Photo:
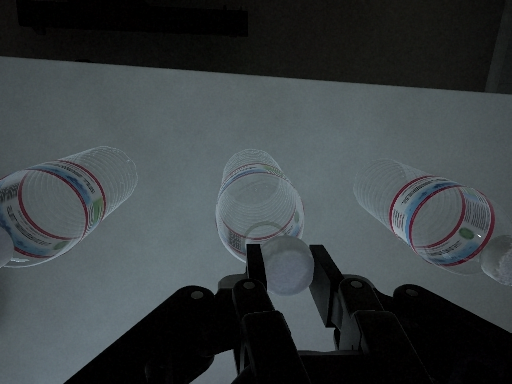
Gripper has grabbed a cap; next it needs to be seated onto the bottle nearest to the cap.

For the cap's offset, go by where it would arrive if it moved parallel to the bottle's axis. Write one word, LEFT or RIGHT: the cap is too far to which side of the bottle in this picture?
RIGHT

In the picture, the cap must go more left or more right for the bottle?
More left

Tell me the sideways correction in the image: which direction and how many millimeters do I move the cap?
Left, 7.4 mm
